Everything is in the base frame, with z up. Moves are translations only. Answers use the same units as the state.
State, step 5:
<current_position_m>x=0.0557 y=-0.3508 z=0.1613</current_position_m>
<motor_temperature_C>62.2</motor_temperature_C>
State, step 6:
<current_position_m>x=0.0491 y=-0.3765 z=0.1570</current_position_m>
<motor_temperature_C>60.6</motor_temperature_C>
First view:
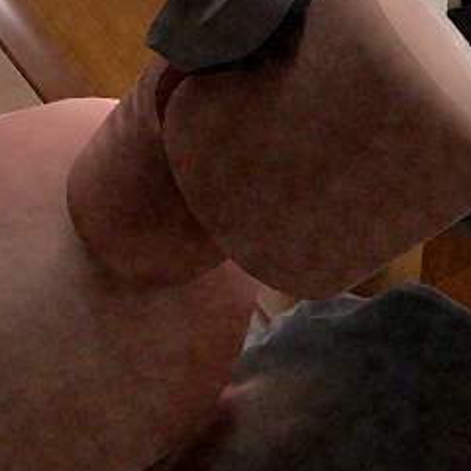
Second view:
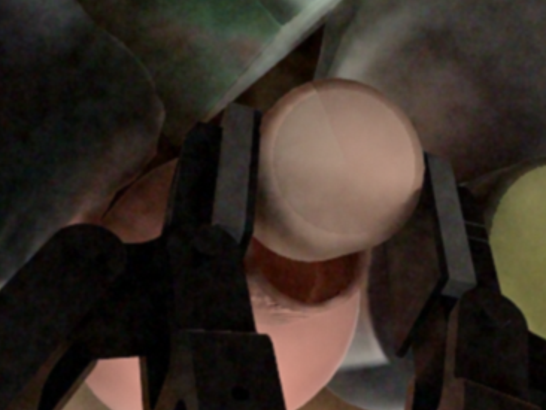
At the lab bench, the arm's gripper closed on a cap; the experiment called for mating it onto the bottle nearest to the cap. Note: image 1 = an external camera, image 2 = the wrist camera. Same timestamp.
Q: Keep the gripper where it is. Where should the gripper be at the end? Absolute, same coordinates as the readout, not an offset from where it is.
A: x=0.0491 y=-0.3765 z=0.1570
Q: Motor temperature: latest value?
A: 60.6 C
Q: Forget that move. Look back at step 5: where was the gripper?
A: x=0.0557 y=-0.3508 z=0.1613
